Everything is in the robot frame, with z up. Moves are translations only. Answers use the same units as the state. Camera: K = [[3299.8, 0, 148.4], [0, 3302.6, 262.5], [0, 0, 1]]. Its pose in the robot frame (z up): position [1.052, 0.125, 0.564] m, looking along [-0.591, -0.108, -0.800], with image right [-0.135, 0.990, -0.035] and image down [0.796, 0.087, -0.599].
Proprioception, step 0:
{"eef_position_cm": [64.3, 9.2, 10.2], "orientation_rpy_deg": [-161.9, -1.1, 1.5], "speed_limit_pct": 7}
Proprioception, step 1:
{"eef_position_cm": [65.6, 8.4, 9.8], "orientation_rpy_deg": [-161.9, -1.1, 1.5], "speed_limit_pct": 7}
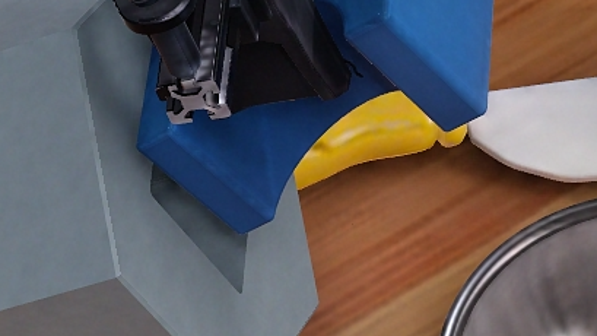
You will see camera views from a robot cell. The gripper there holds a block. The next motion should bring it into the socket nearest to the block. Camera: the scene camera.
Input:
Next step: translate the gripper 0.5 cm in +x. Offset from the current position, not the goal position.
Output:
[0.5, 0.0, 0.0]
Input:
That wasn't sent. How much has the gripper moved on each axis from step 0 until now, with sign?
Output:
[1.3, -0.8, -0.4]
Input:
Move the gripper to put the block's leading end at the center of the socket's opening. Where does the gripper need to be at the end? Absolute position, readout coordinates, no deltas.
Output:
[65.7, 8.6, 8.9]
